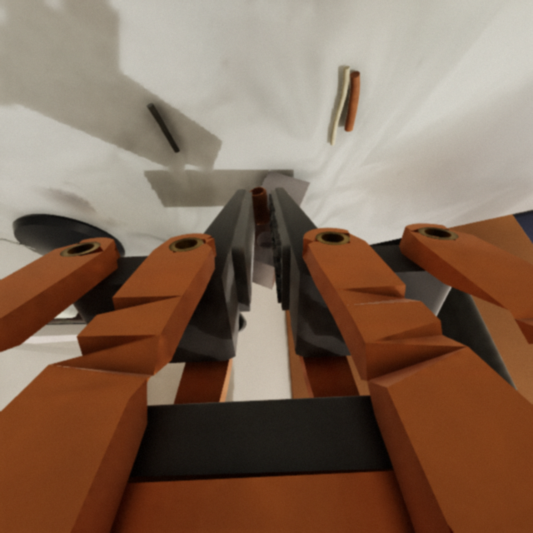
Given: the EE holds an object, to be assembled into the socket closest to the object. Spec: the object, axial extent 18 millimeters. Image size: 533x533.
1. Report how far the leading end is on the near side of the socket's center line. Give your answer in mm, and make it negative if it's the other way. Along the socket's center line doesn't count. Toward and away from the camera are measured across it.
-9.1
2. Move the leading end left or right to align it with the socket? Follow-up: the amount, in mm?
2.2 mm right
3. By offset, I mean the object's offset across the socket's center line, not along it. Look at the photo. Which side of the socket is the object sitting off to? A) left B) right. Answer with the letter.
A
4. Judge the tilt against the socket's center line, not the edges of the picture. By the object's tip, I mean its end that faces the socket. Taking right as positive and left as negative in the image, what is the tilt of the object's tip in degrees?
8°
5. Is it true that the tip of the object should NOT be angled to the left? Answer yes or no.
no
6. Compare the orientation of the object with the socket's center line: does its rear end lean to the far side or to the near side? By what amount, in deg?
13° to the far side
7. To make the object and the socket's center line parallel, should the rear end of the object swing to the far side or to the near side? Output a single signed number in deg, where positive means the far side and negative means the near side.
-13
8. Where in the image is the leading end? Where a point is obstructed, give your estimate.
(263, 220)
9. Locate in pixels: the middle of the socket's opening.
(267, 239)
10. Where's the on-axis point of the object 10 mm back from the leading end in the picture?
(260, 204)
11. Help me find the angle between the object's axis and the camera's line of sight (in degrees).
52
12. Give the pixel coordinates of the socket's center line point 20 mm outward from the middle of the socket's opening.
(267, 214)
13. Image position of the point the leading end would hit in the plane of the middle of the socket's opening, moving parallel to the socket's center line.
(263, 225)
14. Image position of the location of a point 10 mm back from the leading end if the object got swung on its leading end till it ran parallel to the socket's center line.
(262, 207)
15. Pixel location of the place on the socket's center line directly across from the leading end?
(267, 235)
